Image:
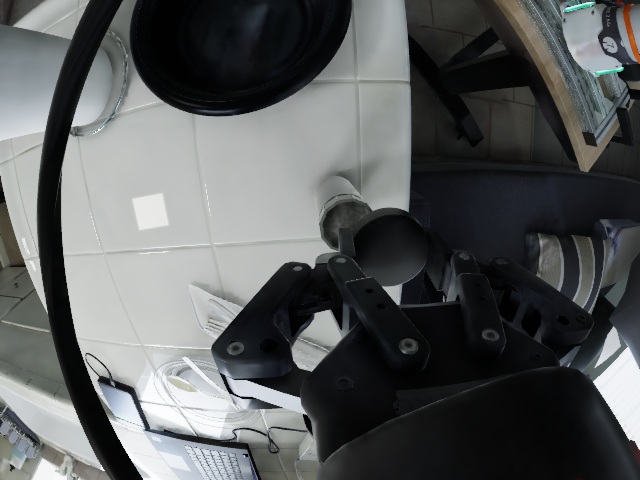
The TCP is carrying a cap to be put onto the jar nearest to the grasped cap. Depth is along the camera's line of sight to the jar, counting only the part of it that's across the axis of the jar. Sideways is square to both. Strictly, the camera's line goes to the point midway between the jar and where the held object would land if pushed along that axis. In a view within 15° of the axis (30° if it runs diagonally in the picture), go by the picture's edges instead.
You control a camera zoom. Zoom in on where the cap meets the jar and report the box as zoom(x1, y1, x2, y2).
zoom(290, 140, 500, 350)
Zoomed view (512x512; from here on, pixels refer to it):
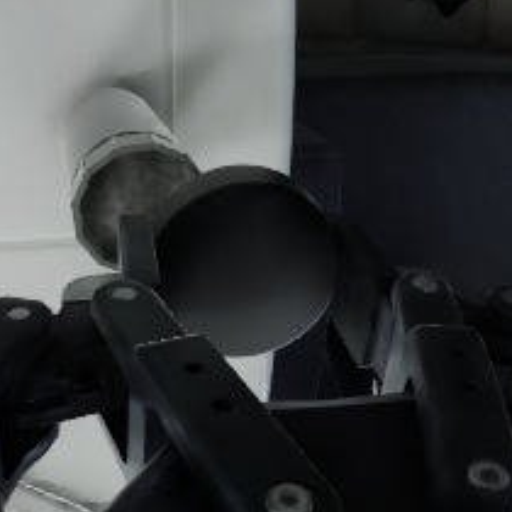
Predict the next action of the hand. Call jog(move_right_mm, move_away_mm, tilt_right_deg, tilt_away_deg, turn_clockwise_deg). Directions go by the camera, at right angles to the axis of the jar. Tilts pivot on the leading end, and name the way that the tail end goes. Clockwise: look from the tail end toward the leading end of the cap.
jog(-15.9, -9.9, 7, 0, 0)
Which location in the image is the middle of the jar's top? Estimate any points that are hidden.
(143, 211)
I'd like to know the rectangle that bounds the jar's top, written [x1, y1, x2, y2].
[71, 141, 211, 276]
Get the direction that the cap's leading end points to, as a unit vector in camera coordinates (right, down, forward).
[0.04, -0.44, 0.90]
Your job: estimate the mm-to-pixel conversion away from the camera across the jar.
3.4
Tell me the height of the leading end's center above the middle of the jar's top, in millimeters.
29 mm
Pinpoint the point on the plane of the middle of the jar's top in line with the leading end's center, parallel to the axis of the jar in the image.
(208, 211)
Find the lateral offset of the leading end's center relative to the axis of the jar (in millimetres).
19 mm
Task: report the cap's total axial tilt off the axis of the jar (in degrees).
7°
